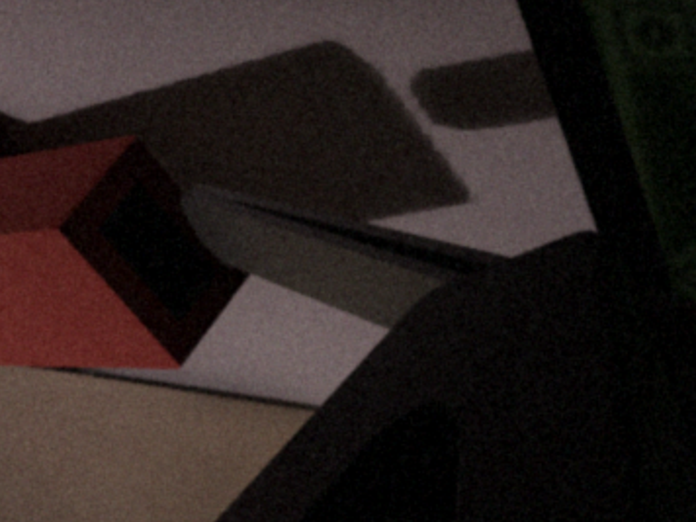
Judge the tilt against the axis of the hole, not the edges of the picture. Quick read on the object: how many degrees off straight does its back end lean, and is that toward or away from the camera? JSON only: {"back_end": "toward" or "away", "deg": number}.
{"back_end": "toward", "deg": 13}
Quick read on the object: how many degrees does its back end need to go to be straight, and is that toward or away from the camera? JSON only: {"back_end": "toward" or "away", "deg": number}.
{"back_end": "away", "deg": 13}
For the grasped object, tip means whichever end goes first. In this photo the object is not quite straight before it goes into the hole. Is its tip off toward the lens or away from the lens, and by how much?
Away from the lens, 13°
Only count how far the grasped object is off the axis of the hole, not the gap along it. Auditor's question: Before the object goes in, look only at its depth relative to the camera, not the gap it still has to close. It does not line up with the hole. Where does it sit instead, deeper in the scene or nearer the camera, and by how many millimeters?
Deeper in the scene, 2.9 mm
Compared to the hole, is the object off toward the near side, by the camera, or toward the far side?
Toward the far side, 2.9 mm.
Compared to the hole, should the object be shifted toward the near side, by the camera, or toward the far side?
Toward the near side, 2.9 mm.
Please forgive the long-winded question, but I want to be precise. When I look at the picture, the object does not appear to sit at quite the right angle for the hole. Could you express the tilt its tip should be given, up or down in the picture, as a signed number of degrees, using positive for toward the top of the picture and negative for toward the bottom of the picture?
-10°
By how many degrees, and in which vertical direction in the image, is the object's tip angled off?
10° up
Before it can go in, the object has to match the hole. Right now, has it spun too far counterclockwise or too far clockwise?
clockwise
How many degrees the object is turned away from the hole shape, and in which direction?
9° clockwise
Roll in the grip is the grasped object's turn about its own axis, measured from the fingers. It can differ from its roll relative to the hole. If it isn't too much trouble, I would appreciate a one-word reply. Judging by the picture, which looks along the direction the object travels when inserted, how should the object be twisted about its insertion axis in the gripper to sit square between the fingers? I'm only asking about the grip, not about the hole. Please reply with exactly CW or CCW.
CCW
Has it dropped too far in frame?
No
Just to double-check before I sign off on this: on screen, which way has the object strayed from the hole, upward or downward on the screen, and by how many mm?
Upward, 2.9 mm
